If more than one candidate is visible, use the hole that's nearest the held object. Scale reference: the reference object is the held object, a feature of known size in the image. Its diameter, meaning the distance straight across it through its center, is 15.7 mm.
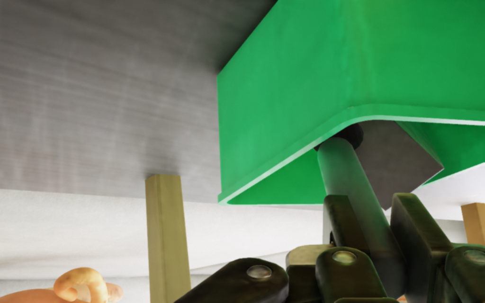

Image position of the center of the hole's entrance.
[343, 136]

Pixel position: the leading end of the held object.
[335, 153]

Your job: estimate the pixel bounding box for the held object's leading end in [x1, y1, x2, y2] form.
[317, 136, 353, 170]

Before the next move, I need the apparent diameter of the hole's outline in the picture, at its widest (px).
40 px

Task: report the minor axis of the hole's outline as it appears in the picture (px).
33 px

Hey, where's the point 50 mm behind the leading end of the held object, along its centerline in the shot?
[351, 198]

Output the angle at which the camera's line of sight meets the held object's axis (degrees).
19 degrees

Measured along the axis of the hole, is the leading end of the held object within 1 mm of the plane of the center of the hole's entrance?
no

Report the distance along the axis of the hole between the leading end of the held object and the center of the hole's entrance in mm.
5.8 mm

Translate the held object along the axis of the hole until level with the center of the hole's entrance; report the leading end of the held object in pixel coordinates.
[333, 146]

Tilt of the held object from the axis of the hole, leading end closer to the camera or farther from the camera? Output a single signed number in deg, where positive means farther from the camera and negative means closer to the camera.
13

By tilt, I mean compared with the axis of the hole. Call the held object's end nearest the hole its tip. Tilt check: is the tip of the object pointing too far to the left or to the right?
left

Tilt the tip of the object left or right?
Right

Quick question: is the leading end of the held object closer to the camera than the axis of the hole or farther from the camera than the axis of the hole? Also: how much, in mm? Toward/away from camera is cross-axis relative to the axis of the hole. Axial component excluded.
farther, 3.9 mm

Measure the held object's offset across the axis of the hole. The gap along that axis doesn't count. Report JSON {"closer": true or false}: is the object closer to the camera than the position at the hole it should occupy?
{"closer": false}

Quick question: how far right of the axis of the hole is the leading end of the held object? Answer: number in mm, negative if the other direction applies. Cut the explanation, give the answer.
-5.1

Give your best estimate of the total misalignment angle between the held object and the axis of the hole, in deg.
13 degrees
